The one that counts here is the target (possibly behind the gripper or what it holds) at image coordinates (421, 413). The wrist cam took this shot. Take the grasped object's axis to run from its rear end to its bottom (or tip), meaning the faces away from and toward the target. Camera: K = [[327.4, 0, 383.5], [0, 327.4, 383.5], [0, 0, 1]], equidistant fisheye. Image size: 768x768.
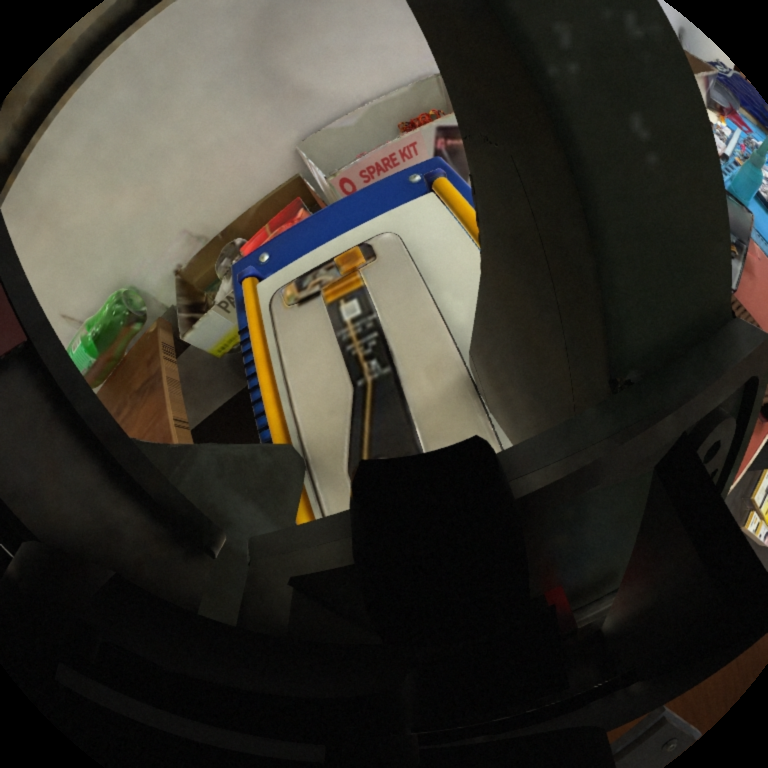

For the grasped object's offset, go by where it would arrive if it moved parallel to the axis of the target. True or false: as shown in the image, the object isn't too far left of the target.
False
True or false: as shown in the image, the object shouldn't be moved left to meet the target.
True
